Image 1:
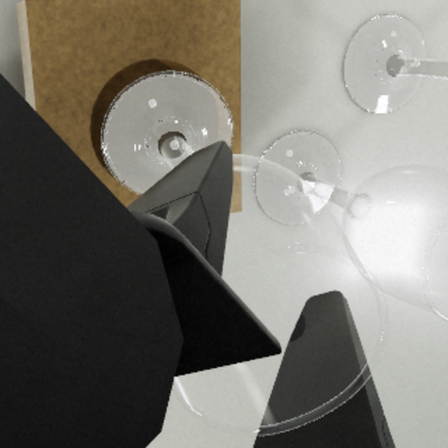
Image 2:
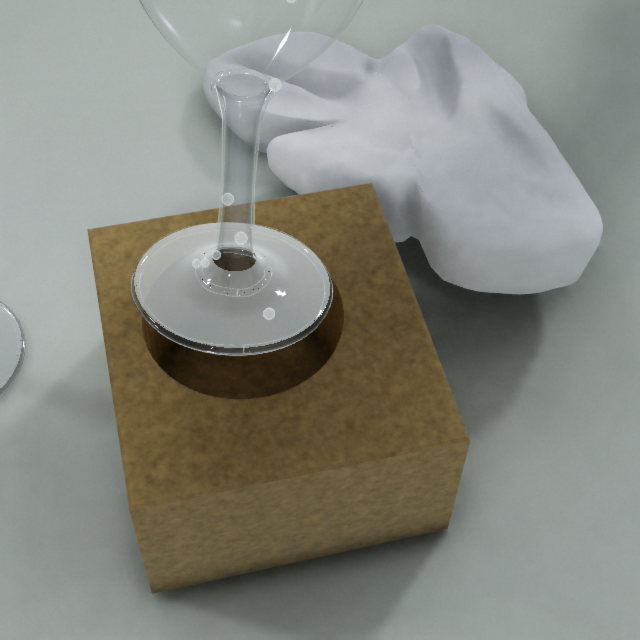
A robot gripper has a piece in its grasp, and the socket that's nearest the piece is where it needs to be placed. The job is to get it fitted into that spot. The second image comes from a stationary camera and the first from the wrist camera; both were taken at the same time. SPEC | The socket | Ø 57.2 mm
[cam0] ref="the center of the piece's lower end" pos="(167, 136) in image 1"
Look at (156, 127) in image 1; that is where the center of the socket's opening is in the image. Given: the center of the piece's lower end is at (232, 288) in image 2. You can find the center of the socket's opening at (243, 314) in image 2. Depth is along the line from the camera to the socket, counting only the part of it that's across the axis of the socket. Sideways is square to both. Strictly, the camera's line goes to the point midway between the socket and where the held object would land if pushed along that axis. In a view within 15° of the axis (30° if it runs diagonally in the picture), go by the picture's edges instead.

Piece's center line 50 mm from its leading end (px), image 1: (191, 184)
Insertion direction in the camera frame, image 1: [-0.29, -0.25, 0.92]
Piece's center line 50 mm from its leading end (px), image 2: (242, 134)
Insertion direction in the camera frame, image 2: [-0.02, 0.61, 0.80]
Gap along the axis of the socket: 9.0 mm
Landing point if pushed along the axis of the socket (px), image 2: (234, 308)
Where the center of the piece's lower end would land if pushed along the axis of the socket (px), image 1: (161, 133)

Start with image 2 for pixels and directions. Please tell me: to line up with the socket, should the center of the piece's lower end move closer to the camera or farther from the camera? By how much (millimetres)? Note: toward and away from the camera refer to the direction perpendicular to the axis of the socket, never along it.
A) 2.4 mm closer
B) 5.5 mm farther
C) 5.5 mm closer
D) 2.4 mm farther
A

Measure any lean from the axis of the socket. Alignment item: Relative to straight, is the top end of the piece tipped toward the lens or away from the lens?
The top end is tipped 11° away from the lens.

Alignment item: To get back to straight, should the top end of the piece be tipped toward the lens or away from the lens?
The top end should be tipped 11° toward the lens.

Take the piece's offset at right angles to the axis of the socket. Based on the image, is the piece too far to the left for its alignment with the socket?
Yes

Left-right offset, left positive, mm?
2.5 mm

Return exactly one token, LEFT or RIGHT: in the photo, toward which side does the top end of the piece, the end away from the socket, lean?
RIGHT

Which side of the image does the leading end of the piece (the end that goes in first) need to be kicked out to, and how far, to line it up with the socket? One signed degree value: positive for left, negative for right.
-6°

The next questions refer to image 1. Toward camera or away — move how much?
3.2 mm toward the camera.

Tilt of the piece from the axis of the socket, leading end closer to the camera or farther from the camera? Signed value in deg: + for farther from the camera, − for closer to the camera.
1
